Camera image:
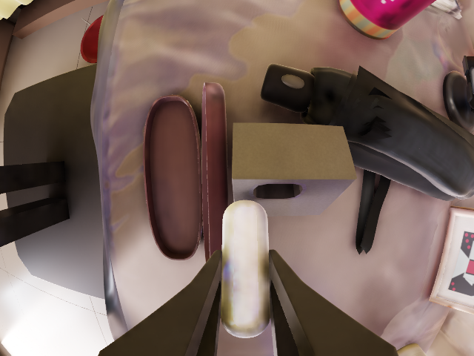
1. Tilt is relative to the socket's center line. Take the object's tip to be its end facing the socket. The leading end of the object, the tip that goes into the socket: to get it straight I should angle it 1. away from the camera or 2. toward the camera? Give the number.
2
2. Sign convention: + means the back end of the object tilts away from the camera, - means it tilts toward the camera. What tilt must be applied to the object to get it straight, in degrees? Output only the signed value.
+2
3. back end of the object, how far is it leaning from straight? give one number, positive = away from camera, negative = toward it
-2°
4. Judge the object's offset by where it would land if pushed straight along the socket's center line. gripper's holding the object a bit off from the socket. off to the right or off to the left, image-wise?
to the left
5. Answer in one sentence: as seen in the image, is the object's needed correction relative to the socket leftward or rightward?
Its needed correction is rightward.
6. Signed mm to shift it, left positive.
-17.6 mm
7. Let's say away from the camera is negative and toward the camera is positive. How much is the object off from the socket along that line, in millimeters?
-5.5 mm
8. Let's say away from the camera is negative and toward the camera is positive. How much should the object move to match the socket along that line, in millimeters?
+5.5 mm
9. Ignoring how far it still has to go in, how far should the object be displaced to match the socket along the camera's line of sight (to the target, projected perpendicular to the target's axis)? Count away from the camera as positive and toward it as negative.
-5.5 mm
